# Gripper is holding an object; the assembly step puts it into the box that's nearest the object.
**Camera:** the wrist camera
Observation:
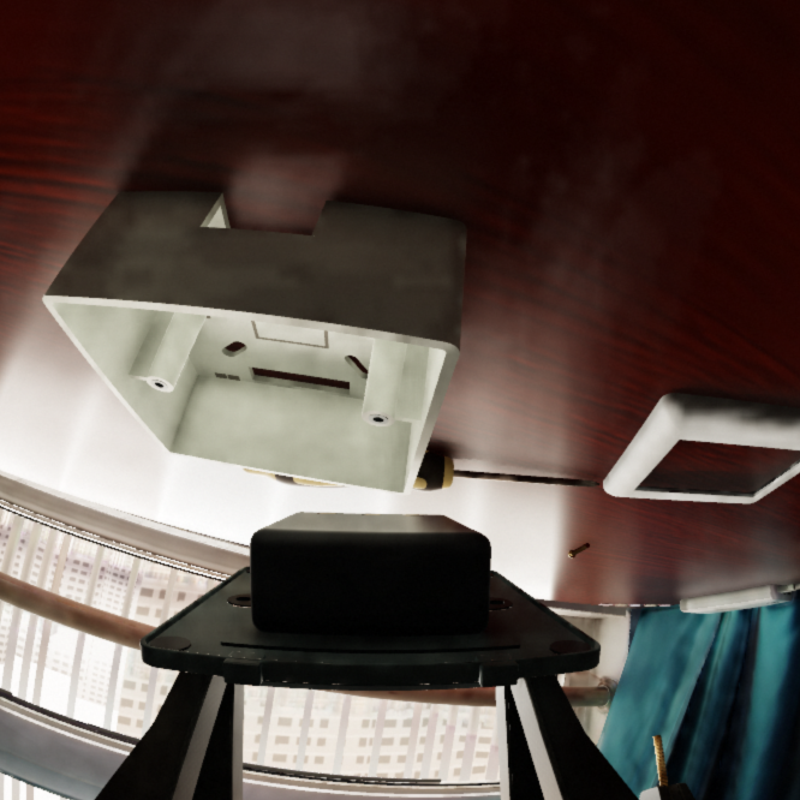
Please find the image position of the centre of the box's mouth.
(256, 417)
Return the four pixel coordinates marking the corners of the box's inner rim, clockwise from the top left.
(48, 301), (448, 349), (403, 493), (169, 452)
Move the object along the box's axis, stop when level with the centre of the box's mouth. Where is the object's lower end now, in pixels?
(384, 438)
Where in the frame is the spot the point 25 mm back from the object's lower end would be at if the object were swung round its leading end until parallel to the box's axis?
(354, 626)
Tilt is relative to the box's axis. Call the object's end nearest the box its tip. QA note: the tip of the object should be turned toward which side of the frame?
Right
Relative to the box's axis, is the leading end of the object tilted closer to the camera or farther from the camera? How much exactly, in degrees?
closer, 17.5 degrees
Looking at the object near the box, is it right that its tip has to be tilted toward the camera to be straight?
No
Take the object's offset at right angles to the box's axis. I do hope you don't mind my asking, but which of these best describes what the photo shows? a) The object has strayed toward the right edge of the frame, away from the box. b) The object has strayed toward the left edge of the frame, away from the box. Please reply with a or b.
a
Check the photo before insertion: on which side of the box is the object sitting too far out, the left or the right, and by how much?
The right, 32.7 mm
